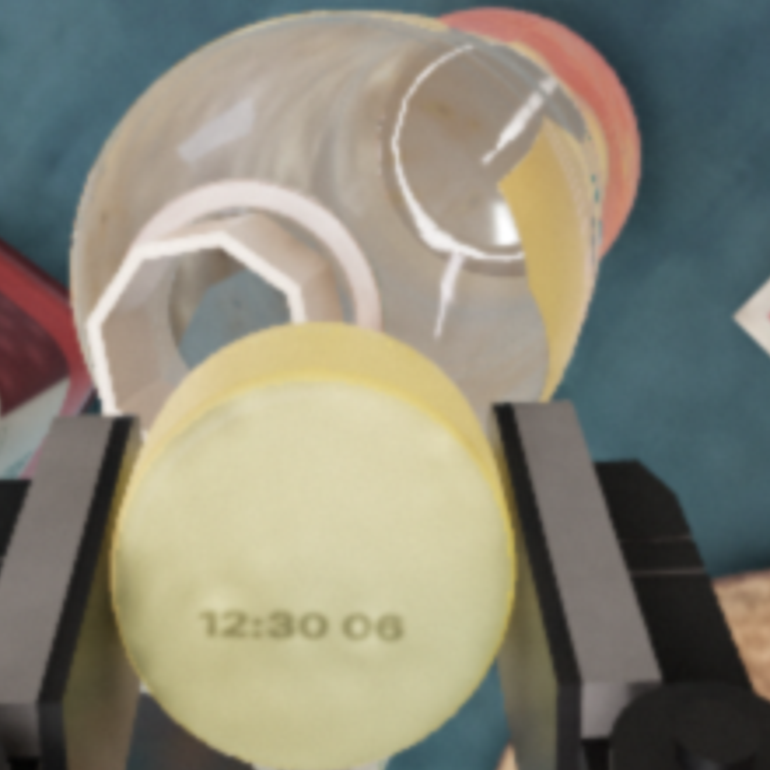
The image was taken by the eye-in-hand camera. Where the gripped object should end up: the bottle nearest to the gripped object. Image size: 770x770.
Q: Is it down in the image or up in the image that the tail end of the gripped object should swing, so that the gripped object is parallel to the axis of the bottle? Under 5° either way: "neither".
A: neither

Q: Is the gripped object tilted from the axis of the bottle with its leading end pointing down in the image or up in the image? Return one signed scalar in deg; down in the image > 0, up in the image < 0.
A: -1

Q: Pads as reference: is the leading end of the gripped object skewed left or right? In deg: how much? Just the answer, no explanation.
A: 0°

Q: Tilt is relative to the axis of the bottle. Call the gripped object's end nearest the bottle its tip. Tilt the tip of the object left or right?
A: Right

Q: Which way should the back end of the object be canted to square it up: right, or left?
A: It should be canted left.

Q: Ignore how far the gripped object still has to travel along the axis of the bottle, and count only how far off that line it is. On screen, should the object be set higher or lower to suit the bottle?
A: higher

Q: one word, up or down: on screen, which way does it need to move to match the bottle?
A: up
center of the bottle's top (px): [200, 352]
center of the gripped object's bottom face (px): [316, 498]
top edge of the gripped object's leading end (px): [316, 320]
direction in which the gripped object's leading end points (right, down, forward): [-0.03, -0.03, 1.00]
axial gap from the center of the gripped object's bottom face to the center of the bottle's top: 24.2 mm
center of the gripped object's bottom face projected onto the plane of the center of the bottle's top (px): [378, 420]
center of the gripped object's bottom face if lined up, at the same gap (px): [109, 416]
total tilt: 14°
